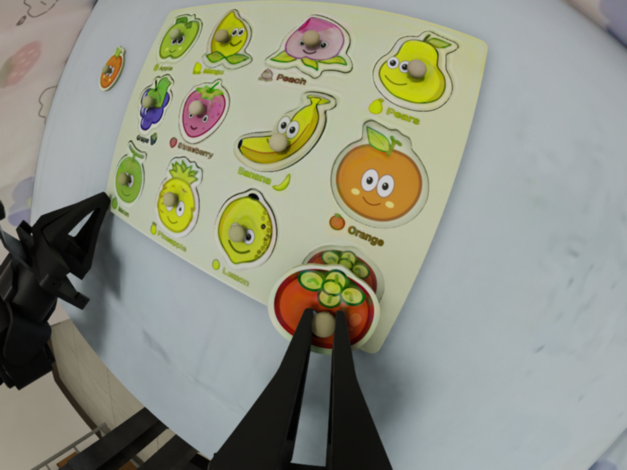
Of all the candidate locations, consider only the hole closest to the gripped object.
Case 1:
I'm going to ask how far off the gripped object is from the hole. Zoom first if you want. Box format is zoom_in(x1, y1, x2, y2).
zoom_in(250, 210, 420, 380)
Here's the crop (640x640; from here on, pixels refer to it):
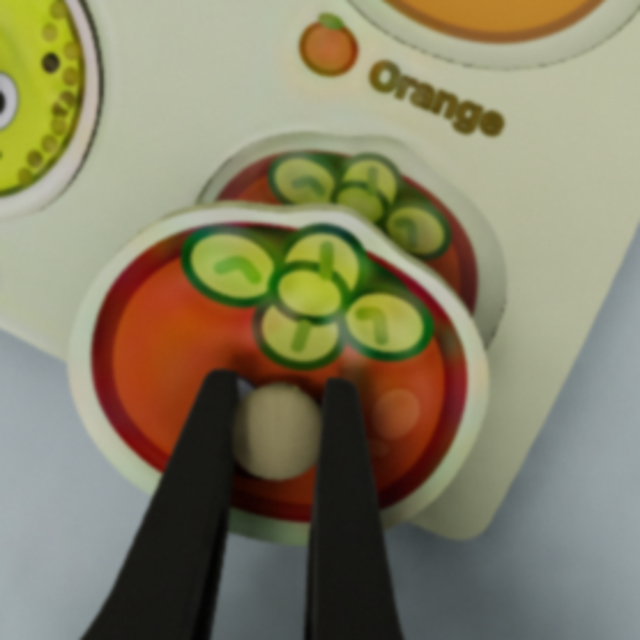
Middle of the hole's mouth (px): (338, 279)
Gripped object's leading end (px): (277, 373)
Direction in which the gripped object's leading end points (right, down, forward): [0.10, -0.14, 0.99]
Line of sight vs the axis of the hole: 19°
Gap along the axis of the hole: 38.7 mm
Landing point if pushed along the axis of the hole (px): (335, 290)
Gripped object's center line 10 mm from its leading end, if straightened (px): (257, 401)

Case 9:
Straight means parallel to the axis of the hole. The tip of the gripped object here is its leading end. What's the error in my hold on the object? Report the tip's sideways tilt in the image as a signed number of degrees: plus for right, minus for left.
-10°

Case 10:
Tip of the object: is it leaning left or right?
Left.

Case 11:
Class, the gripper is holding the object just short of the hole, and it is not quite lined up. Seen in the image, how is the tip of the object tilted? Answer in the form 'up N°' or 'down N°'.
up 2°

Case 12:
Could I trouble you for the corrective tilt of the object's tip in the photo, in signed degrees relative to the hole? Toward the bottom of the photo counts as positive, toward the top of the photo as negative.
+2°

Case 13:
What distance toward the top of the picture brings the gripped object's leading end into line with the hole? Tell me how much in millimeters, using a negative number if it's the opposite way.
+2.0

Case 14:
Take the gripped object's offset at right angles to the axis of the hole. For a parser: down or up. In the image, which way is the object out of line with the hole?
down
